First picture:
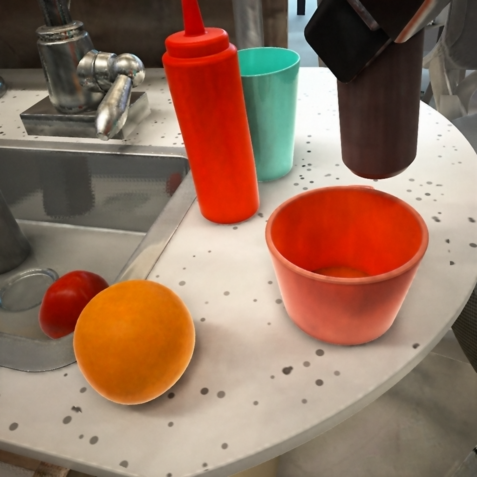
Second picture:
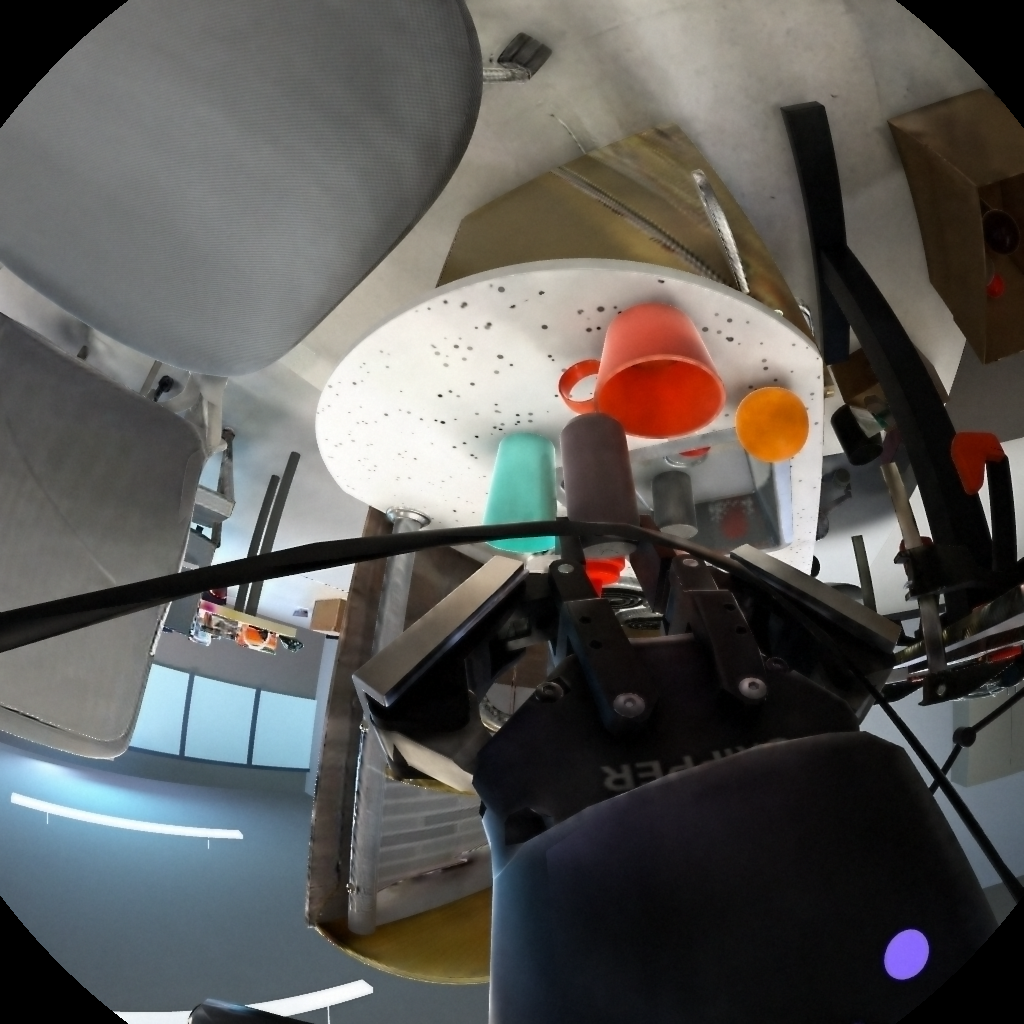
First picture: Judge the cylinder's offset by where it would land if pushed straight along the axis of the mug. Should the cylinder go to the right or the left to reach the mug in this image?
The left
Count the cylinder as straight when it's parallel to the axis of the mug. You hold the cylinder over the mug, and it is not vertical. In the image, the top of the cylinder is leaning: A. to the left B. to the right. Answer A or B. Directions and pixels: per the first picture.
A
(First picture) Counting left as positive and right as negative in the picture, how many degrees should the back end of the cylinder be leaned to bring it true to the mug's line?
-6°
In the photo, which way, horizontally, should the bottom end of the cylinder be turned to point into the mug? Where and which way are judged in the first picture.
Left
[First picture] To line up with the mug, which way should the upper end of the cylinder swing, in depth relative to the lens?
Away from the lens
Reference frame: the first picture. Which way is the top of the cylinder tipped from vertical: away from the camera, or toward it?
toward
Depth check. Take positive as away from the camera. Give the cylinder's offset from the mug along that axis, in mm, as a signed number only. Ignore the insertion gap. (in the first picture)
+28.4
